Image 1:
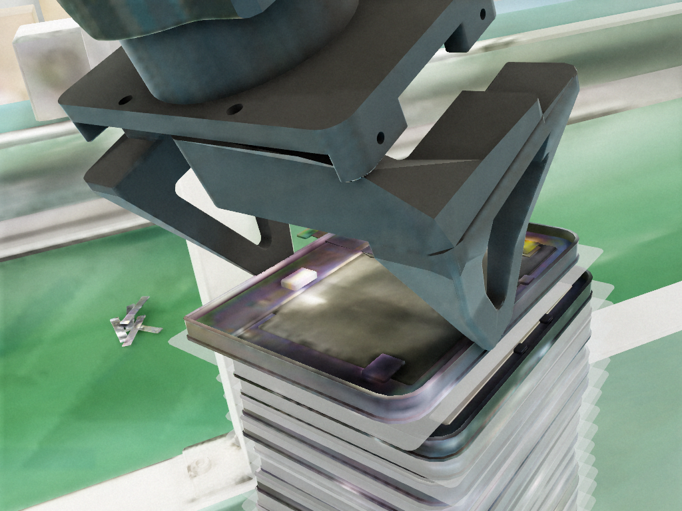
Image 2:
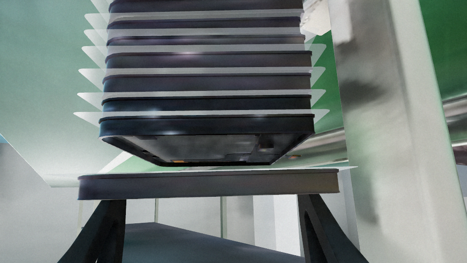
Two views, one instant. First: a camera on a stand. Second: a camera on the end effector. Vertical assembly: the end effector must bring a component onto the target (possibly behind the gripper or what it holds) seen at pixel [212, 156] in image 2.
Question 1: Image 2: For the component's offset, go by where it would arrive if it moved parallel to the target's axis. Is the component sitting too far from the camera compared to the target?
No
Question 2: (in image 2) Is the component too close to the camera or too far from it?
Too close
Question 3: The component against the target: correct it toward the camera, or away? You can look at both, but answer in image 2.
away
